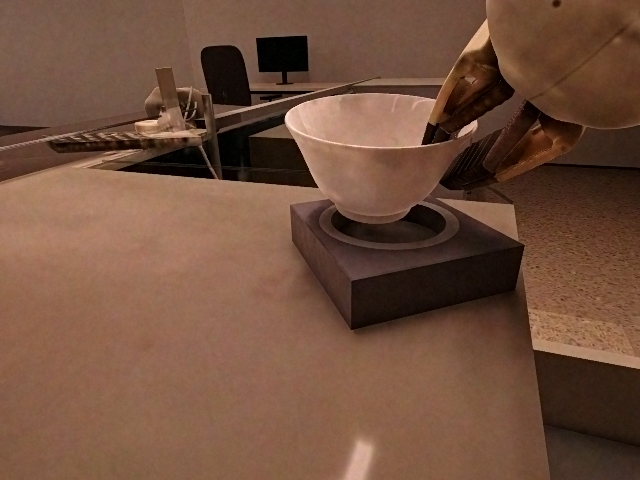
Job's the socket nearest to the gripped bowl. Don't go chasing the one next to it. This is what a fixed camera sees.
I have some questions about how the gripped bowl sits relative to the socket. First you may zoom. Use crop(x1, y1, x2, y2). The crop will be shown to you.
crop(210, 50, 500, 340)
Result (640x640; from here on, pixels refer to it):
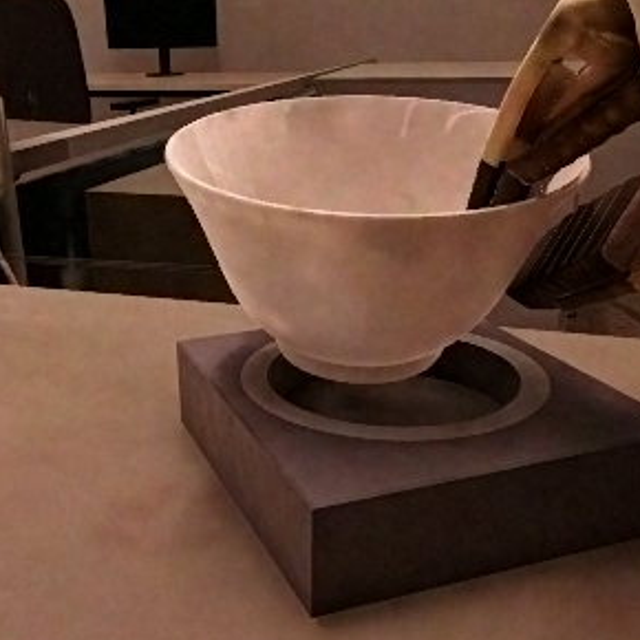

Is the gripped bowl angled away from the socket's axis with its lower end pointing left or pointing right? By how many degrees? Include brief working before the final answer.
Lower end at [358, 342]
50 mm back along its center line: [368, 201]
If it were straight, that would be at [362, 195]
The difference has a component of 6.1 px right
At about 3.18 px/mm, that's 6.1 / 3.18 = 1.9 mm
Its tail end leans asin(1.9 / 50) = 2° that way, so its lower end points left
Answer: 2° left

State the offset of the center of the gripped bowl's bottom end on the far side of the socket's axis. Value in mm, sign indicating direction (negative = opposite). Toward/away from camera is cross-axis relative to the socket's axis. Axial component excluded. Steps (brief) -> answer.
Lower end at [358, 342], socket at [391, 372]
Gap along the axis ≈ 6.2 mm
Pushed straight in, it lands at [357, 359]
Its miss has a component of 12.6 px away from the camera
Scale that way ≈ 1.08 px/mm
Offset = 12.6 / 1.08 = 11.7 mm
Answer: 11.7

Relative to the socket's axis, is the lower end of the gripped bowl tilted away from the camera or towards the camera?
Away
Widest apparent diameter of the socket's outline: 255 px
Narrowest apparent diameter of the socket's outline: 95 px
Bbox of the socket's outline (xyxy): [266, 331, 521, 426]
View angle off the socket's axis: 68°
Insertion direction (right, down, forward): [0.03, 0.90, 0.43]
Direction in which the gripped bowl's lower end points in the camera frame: [0.01, 0.84, 0.55]
